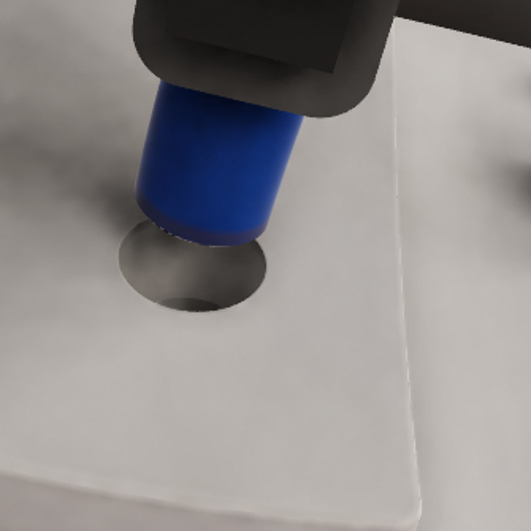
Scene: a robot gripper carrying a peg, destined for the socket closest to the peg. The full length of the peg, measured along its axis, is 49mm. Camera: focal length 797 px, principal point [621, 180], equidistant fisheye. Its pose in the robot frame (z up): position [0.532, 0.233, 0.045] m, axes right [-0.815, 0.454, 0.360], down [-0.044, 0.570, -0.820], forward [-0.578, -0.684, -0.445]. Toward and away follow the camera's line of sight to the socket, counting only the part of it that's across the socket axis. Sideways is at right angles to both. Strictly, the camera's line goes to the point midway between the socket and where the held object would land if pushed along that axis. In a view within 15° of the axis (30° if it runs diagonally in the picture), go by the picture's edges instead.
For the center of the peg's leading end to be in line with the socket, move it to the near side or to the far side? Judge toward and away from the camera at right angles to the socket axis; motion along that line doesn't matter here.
near side
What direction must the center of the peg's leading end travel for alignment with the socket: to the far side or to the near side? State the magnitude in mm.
5.3 mm to the near side
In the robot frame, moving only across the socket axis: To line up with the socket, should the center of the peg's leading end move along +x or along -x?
+x
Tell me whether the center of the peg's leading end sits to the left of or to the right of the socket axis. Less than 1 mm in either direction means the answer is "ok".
ok
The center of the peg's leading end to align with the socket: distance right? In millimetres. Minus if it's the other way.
-0.5
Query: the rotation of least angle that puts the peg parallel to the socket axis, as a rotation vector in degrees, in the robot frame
[-2, 9, 0]
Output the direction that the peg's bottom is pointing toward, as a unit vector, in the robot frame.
[0.15, 0.04, -0.99]
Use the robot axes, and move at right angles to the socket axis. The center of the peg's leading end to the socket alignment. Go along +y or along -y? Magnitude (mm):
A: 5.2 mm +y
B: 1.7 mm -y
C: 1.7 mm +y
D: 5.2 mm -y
A
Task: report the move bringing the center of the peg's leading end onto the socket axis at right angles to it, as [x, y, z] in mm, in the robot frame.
[1.1, 5.2, 0.0]
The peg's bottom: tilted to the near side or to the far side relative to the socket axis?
near side
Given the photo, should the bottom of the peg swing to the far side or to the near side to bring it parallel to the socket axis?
far side
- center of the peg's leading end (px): [201, 205]
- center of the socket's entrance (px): [192, 257]
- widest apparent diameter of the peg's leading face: 138 px
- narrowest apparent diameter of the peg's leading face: 77 px
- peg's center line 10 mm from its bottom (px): [222, 129]
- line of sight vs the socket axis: 50°
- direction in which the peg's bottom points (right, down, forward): [-0.46, 0.83, 0.32]
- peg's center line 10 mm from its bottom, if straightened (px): [209, 129]
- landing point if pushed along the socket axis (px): [199, 228]
